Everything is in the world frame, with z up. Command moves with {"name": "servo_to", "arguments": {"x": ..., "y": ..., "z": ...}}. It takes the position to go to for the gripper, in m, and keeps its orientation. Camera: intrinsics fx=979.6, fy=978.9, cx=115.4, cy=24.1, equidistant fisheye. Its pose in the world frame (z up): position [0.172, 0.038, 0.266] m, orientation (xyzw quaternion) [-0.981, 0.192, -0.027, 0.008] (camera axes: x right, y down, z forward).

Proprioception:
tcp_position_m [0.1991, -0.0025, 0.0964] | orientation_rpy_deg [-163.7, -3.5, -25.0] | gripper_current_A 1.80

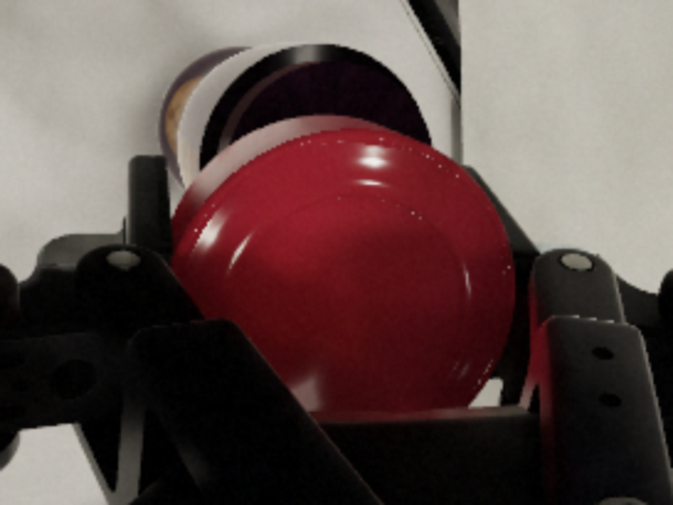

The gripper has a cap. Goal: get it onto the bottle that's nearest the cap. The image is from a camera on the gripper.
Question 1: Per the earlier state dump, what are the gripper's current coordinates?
[0.1991, -0.0025, 0.0964]
